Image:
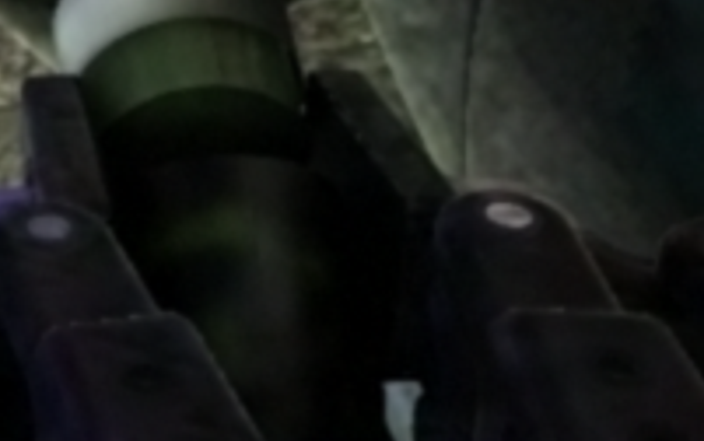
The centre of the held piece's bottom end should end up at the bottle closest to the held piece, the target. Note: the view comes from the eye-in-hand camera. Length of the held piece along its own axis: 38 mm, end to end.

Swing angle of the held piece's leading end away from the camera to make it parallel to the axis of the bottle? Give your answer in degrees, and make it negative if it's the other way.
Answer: +12

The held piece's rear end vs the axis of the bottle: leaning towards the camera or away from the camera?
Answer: Away

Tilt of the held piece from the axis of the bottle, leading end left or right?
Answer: Right

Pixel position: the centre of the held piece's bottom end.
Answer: (210, 222)

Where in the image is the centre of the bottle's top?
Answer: (199, 166)

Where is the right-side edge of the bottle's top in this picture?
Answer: (312, 144)

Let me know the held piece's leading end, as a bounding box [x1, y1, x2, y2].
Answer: [78, 155, 343, 280]

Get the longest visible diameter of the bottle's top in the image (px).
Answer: 228 px

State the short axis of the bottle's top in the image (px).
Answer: 152 px

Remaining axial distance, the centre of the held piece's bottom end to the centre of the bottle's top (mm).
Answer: 9.1 mm

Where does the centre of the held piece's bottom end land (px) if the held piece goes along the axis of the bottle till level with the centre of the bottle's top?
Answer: (197, 165)

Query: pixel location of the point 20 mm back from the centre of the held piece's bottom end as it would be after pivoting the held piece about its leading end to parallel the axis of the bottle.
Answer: (242, 369)
